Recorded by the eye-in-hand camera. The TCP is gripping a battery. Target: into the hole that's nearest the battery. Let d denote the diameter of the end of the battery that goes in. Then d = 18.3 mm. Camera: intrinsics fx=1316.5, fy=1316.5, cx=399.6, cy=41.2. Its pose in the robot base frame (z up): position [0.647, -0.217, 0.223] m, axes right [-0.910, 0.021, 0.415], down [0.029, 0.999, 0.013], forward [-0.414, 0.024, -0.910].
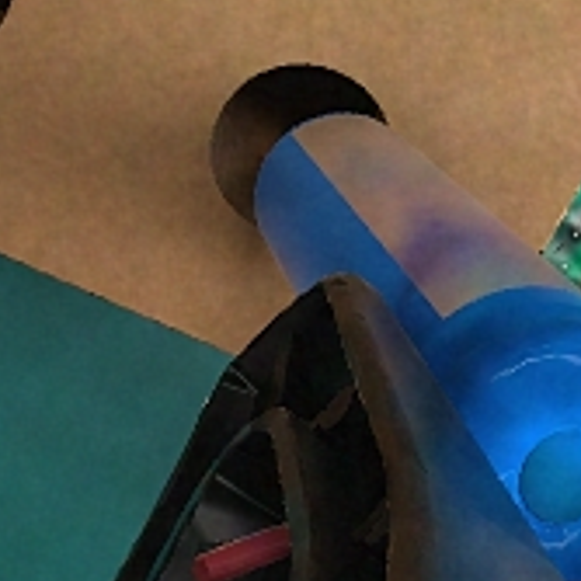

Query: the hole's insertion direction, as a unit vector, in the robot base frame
[-0.34, -0.23, -0.91]

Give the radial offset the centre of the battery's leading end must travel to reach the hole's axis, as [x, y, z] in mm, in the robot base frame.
[3.7, -3.6, -0.5]

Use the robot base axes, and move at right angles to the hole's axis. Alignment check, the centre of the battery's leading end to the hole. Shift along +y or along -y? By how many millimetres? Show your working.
Move right ≈ -3.7 mm, along [-0.93, -0.01, 0.35]
Move farther from the camera ≈ -3.7 mm, along [-0.09, 0.97, -0.21]
y: -3.7 × -0.01 + -3.7 × 0.97 = -3.6 mm
=> 3.6 mm -y

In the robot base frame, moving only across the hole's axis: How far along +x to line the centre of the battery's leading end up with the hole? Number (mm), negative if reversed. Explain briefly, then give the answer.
Move right ≈ -3.7 mm, along [-0.93, -0.01, 0.35]
Move farther from the camera ≈ -3.7 mm, along [-0.09, 0.97, -0.21]
x: -3.7 × -0.93 + -3.7 × -0.09 = 3.8 mm
=> 3.8

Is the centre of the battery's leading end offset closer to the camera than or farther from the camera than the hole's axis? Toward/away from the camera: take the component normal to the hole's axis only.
farther

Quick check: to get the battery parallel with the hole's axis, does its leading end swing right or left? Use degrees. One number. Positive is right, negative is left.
11

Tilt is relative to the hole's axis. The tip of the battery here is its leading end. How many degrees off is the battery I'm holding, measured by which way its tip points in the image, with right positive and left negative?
-11°

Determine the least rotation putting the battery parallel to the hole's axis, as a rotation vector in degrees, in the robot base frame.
[-5, 11, -1]

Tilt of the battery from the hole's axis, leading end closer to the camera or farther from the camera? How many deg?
5° farther

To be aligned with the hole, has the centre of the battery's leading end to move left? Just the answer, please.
yes

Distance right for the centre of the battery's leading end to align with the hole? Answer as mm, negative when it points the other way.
-3.7
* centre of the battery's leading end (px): (336, 193)
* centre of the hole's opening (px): (301, 151)
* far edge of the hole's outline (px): (304, 237)
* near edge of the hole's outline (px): (298, 63)
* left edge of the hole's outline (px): (209, 154)
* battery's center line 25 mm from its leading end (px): (396, 266)
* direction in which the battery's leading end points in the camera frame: [-0.26, -0.16, 0.95]
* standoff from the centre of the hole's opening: 3.3 mm
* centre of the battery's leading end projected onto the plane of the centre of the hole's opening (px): (335, 182)
